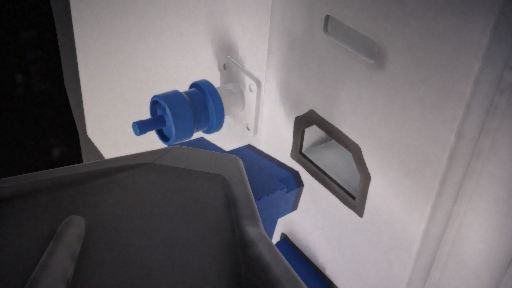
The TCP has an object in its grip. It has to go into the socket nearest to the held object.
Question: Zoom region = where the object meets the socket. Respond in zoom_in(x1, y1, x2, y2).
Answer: zoom_in(180, 80, 380, 280)
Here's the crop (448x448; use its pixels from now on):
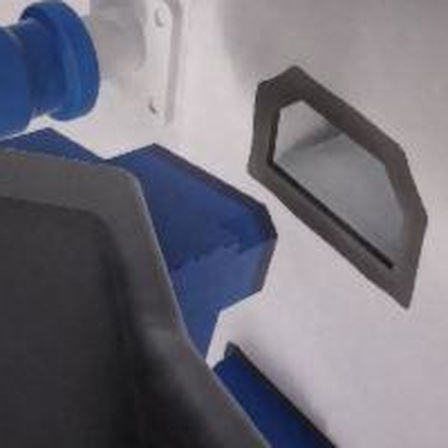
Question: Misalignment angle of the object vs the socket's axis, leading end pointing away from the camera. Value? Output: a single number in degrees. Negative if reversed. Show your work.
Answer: If it were straight, the object would be seen about 60° from end-on
It's seen about 41° from end-on
Its rear end leans 60 - 41 = 19° toward the camera, so its leading end points away from the camera
=> 19
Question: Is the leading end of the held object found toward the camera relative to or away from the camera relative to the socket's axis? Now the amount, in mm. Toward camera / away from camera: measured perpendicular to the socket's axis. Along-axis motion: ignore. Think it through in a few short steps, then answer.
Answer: Leading end at (199, 210), socket at (333, 174)
Gap along the axis ≈ 13.4 mm
Pushed straight in, it lands at (313, 164)
Its miss has a component of 14.8 px away from the camera
Scale that way ≈ 6.23 px/mm
Offset = 14.8 / 6.23 = 2.4 mm
=> 2.4 mm away
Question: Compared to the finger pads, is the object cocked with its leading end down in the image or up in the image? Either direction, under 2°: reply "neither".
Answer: neither
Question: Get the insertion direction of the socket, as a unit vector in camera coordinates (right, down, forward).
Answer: [0.82, -0.30, 0.49]
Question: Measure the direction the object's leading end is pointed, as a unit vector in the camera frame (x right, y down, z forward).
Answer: [0.62, -0.21, 0.76]
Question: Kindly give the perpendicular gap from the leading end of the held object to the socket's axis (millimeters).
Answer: 2.8
